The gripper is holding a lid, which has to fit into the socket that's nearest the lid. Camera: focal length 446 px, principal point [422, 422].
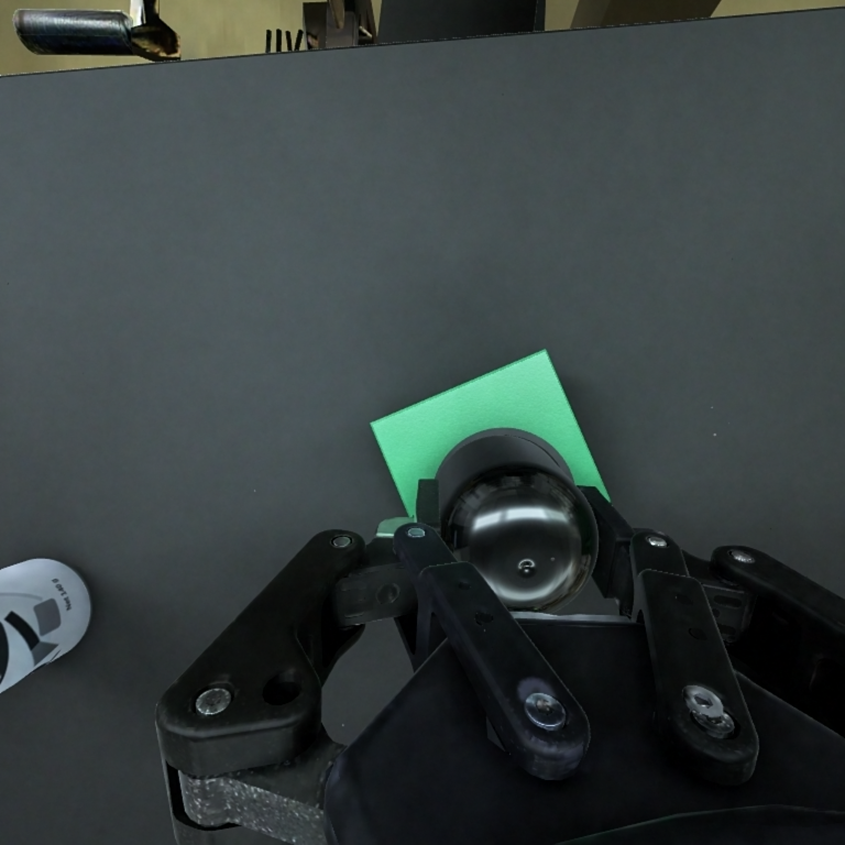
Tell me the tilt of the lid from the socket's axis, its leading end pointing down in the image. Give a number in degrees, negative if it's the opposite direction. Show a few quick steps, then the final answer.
Leading end at [498, 498]
50 mm back along its center line: [525, 563]
If it were straight, that would be at [521, 527]
The difference has a component of 37.5 px down in the image
At about 3.45 px/mm, that's 37.5 / 3.45 = 10.9 mm
Its rear end leans asin(10.9 / 50) = 13° that way, so its leading end points up in the image
Final answer: -13
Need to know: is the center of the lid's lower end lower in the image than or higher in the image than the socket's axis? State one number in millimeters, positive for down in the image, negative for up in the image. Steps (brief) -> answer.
Leading end at [498, 498], socket at [503, 499]
Gap along the axis ≈ 5.9 mm
Pushed straight in, it lands at [496, 496]
Its miss has a component of 3.2 px up in the image
Scale that way ≈ 2.42 px/mm
Offset = 3.2 / 2.42 = 1.3 mm
Final answer: -1.3
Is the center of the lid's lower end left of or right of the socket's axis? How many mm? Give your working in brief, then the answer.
Leading end at [498, 498], socket at [503, 499]
Gap along the axis ≈ 5.9 mm
Pushed straight in, it lands at [496, 496]
Its miss has a component of 7.6 px left
Scale that way ≈ 2.43 px/mm
Offset = 7.6 / 2.43 = 3.1 mm
Final answer: 3.1 mm left
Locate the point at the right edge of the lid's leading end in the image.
[564, 498]
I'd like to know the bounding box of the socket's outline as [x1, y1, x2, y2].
[439, 435, 568, 564]
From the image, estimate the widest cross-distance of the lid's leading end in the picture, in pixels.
132
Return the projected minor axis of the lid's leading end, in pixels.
123
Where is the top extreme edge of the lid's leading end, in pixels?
[500, 434]
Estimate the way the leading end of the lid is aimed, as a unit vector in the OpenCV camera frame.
[0.01, -0.21, 0.98]
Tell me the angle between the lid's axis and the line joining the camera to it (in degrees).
24
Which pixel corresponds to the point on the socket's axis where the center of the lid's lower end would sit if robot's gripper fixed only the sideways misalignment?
[505, 502]
